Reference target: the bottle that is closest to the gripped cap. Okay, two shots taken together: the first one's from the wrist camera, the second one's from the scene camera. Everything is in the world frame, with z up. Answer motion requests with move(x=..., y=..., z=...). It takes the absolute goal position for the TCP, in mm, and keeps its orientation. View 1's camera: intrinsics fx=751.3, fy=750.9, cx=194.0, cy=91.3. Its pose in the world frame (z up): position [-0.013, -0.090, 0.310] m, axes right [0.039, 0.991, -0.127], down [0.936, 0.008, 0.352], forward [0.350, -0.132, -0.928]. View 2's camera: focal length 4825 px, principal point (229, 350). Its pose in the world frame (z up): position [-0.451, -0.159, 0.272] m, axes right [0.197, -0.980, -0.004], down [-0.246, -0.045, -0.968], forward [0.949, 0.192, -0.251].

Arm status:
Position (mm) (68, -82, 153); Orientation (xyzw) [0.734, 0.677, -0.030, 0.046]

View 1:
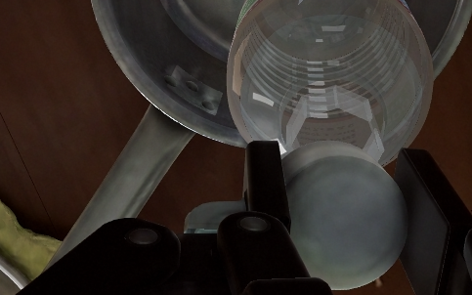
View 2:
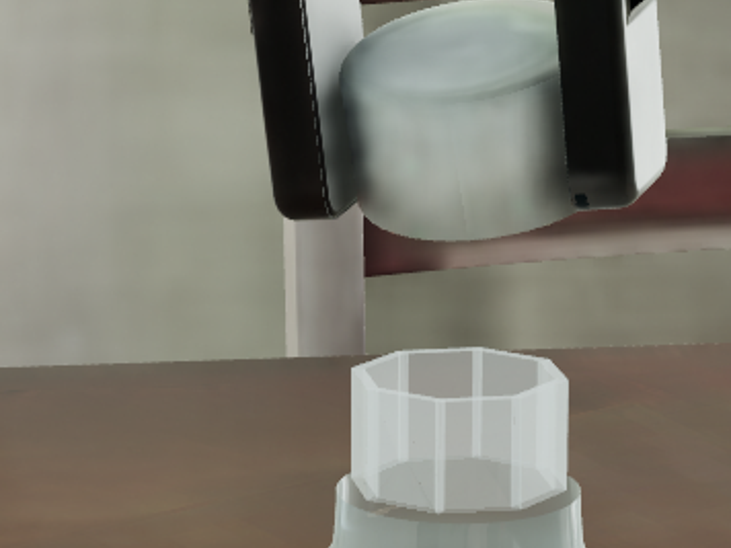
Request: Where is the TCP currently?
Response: (68, -82, 153)
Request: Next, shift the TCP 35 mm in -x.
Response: move(x=33, y=-82, z=153)
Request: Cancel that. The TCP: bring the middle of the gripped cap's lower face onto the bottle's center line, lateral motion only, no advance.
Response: move(x=64, y=-79, z=153)
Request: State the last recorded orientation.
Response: [0.734, 0.677, -0.030, 0.046]
